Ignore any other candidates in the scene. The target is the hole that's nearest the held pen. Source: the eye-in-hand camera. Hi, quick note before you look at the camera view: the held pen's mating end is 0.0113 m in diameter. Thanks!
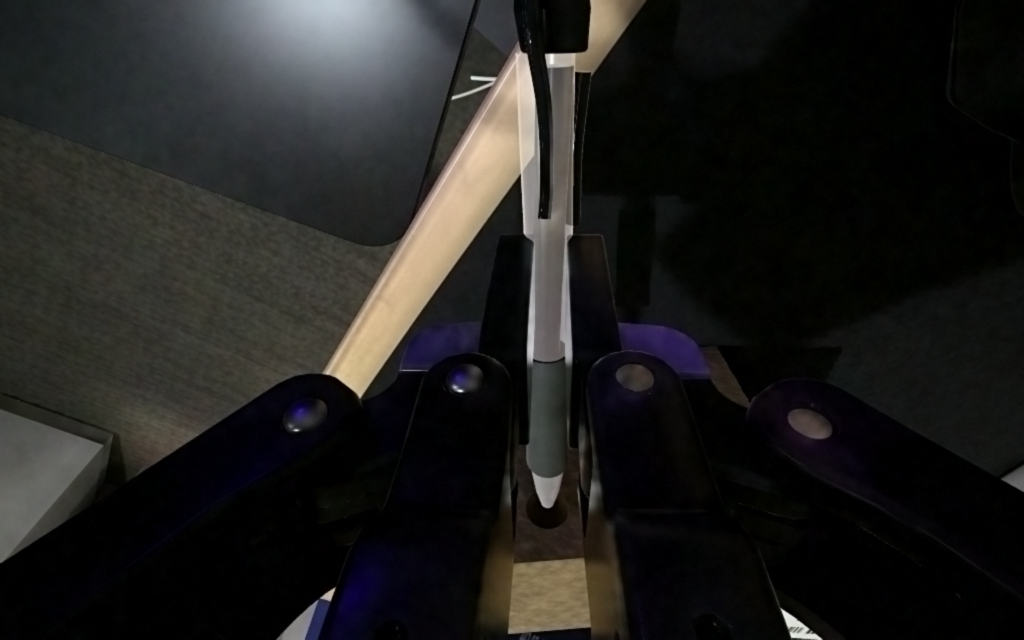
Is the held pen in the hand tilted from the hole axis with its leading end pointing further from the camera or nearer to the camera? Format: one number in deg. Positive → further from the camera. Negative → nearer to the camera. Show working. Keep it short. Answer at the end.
If it were straight, the held pen would be seen about 30° from end-on
It's seen about 37° from end-on
Its tail end leans 37 - 30 = 7° further from the camera, so its leading end points nearer to the camera
Final answer: -7
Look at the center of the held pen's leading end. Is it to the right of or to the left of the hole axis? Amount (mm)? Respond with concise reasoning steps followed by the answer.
Leading end at [547, 502], hole at [547, 508]
Gap along the axis ≈ 2.4 mm
Pushed straight in, it lands at [547, 507]
Its miss has a component of 0.2 px to the right
Scale that way ≈ 3.41 px/mm
Offset = 0.2 / 3.41 = 0.1 mm
Final answer: Right, 0.1 mm
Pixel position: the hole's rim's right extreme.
[569, 509]
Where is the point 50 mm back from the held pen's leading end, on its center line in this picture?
[548, 367]
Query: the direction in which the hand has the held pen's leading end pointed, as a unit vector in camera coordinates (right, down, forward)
[0.04, 0.84, 0.54]
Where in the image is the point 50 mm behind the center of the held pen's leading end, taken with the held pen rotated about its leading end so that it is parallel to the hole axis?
[548, 384]
